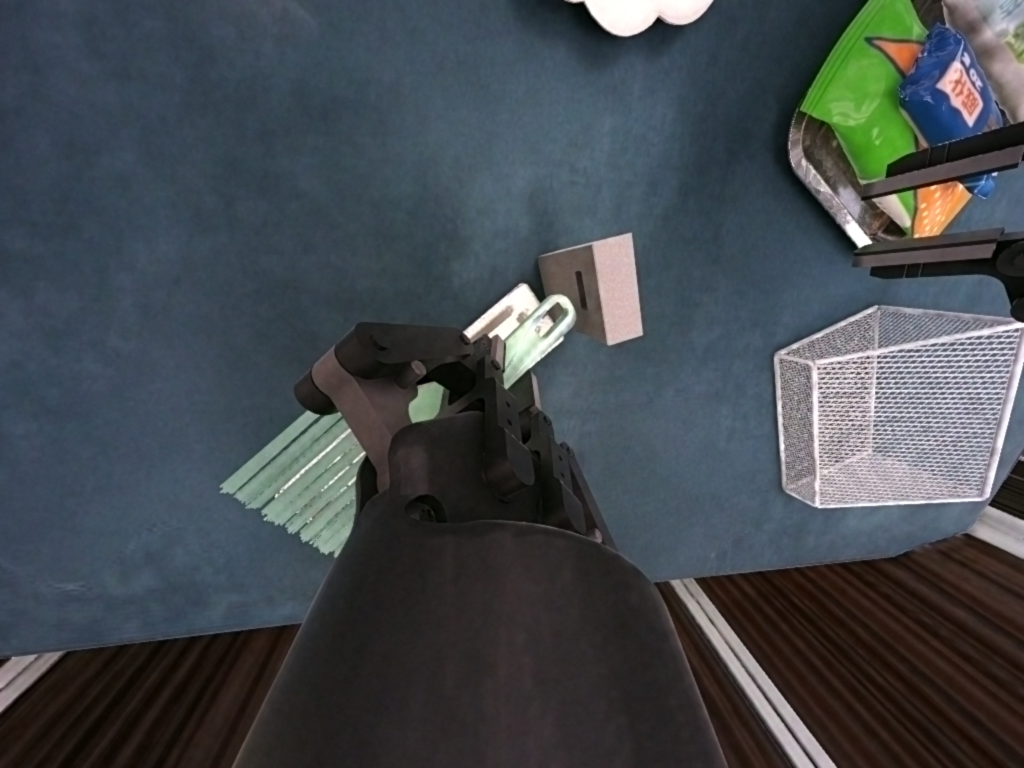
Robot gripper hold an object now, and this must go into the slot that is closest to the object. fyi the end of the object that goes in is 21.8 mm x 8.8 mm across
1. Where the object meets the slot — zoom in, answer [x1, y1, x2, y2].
[440, 210, 630, 400]
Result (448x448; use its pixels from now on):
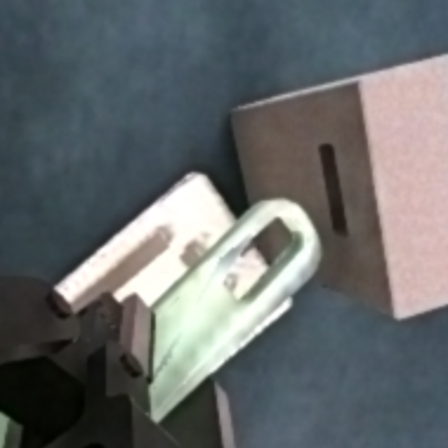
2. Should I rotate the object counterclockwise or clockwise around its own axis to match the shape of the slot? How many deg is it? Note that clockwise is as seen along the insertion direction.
0 deg
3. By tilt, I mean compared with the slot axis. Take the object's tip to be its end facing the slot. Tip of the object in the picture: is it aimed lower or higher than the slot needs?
higher
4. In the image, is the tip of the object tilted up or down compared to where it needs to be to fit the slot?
up
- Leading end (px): (303, 219)
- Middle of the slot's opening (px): (333, 191)
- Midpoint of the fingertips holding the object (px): (147, 378)
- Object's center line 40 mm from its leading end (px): (187, 329)
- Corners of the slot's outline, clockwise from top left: (318, 144), (332, 143), (349, 238), (334, 234)
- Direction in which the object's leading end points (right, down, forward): [0.72, -0.69, 0.05]
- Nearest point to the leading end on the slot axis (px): (298, 201)
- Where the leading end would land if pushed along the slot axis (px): (338, 208)
